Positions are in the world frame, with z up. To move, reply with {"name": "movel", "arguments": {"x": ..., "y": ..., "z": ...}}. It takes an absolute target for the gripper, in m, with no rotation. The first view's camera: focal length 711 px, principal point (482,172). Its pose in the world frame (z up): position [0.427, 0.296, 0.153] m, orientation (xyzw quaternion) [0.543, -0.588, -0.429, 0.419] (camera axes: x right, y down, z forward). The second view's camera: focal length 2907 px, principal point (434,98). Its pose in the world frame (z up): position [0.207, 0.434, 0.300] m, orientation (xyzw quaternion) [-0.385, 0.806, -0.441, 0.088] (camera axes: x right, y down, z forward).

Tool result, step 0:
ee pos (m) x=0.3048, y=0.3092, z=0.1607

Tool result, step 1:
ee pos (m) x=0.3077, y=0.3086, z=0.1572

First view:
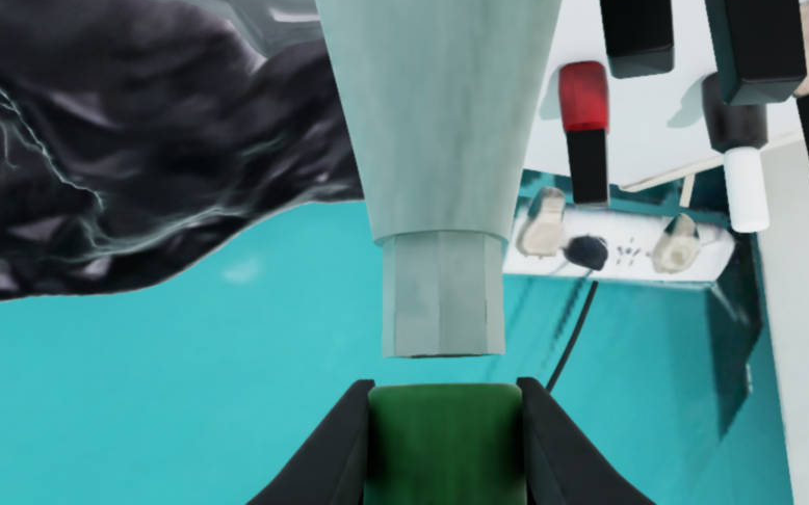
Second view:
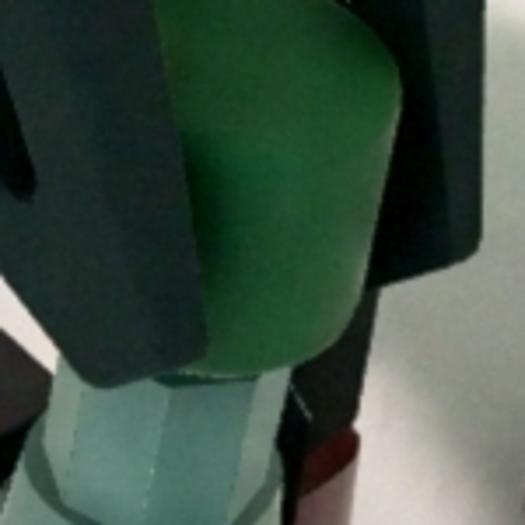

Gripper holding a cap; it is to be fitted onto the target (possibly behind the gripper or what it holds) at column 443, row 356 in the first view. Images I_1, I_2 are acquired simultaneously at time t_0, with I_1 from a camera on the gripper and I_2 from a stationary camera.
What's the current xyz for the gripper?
x=0.3077, y=0.3086, z=0.1572
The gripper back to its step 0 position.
{"name": "movel", "arguments": {"x": 0.3048, "y": 0.3092, "z": 0.1607}}
